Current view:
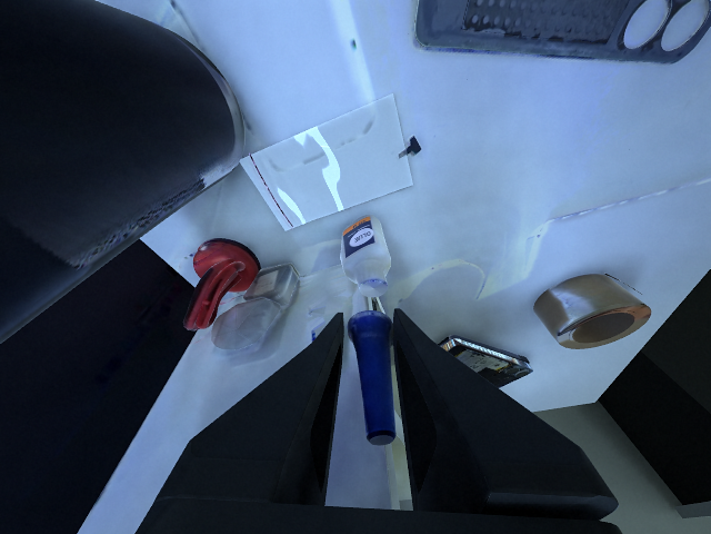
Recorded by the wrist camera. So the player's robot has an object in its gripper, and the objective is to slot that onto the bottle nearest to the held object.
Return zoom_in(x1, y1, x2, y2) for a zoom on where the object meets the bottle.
zoom_in(190, 230, 470, 510)
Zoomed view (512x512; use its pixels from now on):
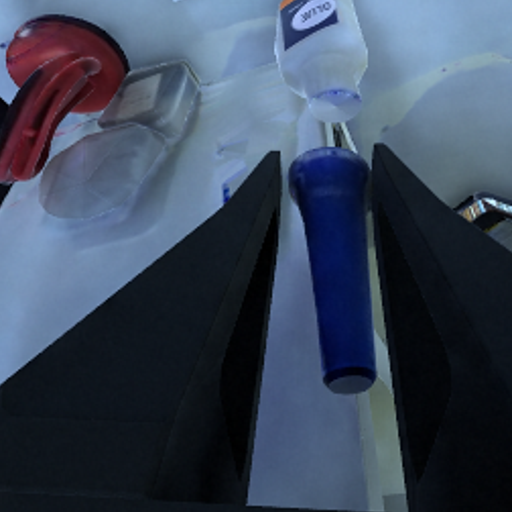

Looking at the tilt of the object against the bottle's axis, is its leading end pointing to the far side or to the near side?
far side

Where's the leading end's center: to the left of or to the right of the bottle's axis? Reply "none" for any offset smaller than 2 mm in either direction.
left

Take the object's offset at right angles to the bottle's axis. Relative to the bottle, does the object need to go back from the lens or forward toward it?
Back from the lens, 4.4 mm.

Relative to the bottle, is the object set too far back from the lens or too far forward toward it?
Too far forward toward the lens, 4.4 mm.

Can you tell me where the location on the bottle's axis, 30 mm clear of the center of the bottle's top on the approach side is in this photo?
(346, 181)

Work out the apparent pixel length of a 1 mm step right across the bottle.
3.0

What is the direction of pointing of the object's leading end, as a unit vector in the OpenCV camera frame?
[-0.03, -0.55, 0.84]

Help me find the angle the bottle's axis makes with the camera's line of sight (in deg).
45°

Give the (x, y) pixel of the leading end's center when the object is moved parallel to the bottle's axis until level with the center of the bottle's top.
(320, 98)

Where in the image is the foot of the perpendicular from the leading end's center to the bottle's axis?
(346, 181)
